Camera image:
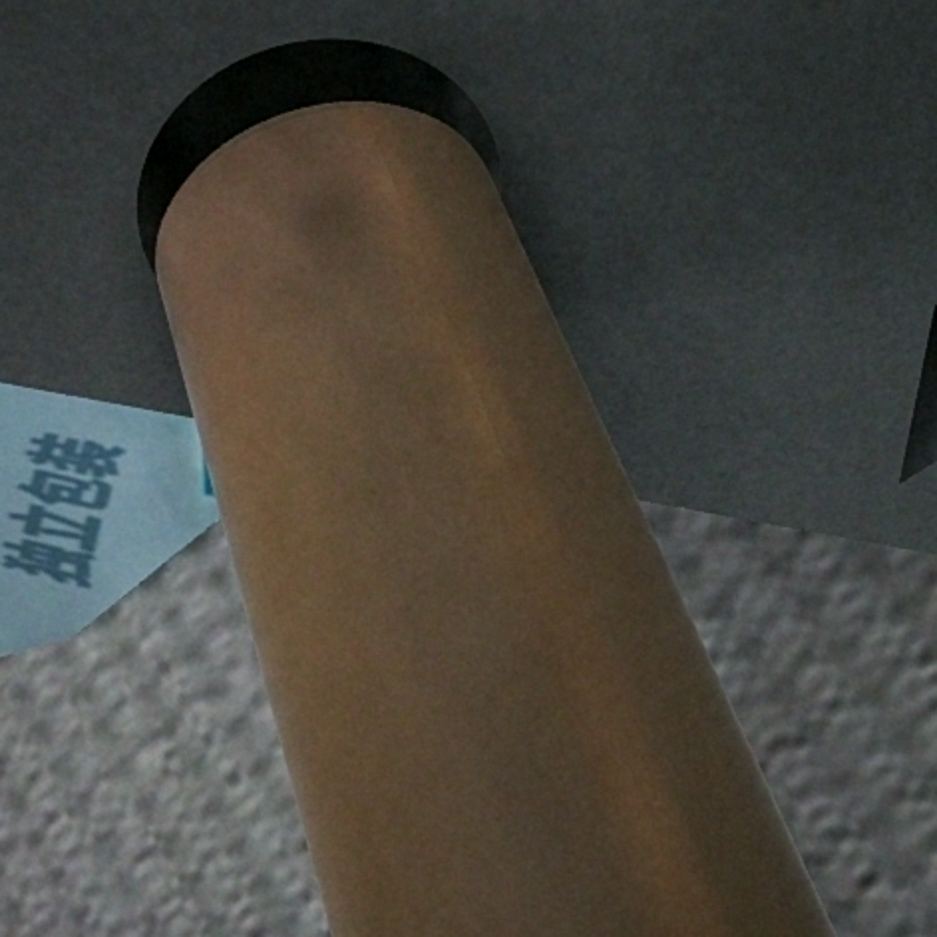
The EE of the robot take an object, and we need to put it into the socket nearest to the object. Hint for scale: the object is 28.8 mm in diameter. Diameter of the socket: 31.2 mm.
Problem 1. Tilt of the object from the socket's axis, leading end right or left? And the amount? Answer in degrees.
left, 3 degrees

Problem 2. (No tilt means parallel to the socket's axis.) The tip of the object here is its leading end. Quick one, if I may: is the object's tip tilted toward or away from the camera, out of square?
Toward

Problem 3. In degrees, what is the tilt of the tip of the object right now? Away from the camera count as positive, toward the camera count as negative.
-12°

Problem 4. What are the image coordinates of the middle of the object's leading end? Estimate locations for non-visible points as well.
x=325, y=229

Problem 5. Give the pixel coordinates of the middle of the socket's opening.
x=324, y=210

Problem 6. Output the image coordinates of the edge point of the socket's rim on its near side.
x=277, y=45

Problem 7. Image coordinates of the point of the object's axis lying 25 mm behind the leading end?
x=409, y=464

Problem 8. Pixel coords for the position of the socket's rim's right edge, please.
x=500, y=161

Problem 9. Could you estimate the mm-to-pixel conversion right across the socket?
11.7

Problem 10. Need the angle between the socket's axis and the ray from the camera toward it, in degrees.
34 degrees

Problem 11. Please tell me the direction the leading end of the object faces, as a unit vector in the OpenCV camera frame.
[-0.31, -0.79, 0.52]

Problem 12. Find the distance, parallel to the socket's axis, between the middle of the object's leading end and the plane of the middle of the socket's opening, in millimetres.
2.9 mm

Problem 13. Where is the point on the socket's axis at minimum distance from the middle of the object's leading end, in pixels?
x=330, y=228

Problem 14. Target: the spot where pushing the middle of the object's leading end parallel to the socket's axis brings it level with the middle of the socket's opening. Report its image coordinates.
x=319, y=210

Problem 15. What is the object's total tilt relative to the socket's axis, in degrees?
12 degrees
